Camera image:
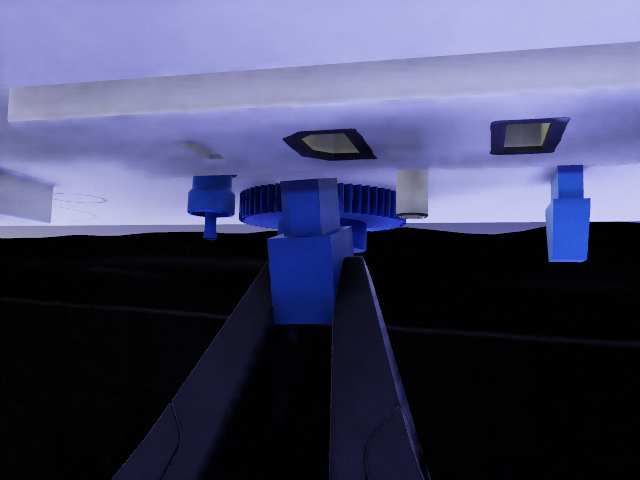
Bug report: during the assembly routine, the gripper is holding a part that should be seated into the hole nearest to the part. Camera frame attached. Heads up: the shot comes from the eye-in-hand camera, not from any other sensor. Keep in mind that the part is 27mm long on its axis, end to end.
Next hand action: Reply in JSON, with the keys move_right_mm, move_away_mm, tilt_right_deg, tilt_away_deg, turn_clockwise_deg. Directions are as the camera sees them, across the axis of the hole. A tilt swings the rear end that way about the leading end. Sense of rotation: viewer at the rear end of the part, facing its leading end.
{"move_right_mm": 4.0, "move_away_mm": 0.0, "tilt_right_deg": -6, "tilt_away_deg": -11, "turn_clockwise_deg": 0}
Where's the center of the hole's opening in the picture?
[329, 146]
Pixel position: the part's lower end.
[308, 179]
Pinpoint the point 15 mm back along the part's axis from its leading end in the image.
[314, 254]
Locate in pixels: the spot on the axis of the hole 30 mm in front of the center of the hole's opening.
[326, 298]
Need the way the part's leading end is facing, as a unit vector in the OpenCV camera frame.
[-0.07, -0.99, -0.09]
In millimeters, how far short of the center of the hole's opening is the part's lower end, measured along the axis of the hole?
6.7 mm
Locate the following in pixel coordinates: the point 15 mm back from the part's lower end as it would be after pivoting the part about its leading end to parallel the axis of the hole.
[306, 255]
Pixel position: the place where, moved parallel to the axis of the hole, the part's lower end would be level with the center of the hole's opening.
[309, 146]
